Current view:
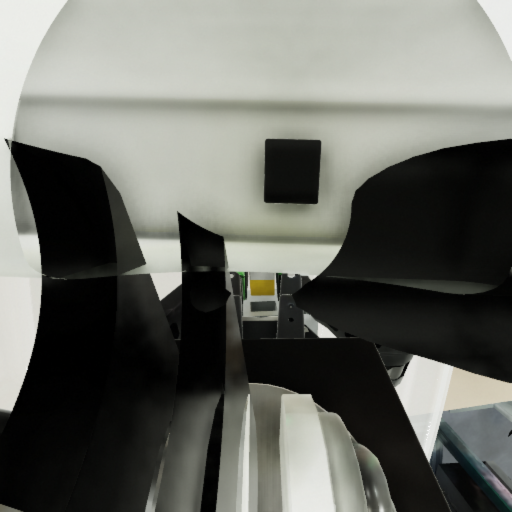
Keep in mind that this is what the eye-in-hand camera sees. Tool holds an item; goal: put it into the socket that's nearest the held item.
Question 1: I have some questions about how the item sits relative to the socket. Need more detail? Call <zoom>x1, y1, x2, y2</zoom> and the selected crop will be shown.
<zoom>230, 240, 330, 340</zoom>
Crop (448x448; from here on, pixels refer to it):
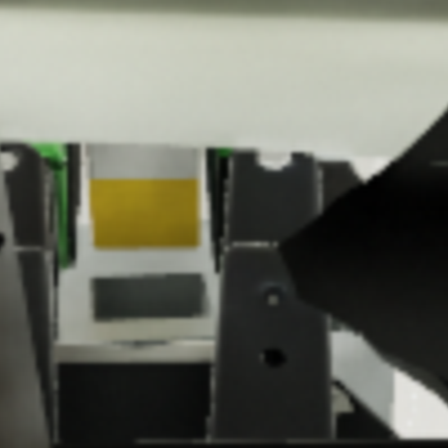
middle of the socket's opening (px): (149, 295)
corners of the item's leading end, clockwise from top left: (93, 246), (200, 245), (200, 251), (92, 252)
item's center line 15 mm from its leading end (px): (145, 165)
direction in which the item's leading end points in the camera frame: [0.02, 0.99, 0.12]
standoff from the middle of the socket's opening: 6.4 mm
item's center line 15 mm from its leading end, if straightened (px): (144, 167)
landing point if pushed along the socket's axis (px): (147, 282)

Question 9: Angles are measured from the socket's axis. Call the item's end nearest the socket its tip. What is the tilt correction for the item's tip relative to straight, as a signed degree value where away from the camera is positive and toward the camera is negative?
+5°

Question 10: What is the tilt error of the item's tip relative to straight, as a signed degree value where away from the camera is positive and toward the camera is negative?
-5°

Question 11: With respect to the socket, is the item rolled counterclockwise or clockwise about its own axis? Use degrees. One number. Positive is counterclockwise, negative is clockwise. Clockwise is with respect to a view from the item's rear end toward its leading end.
-5

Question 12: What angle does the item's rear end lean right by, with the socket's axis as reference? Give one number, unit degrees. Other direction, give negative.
0

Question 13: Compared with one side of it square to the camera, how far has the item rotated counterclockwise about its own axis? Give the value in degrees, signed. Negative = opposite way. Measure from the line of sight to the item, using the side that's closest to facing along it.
-2

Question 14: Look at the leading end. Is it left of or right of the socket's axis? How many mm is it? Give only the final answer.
left, 0.3 mm
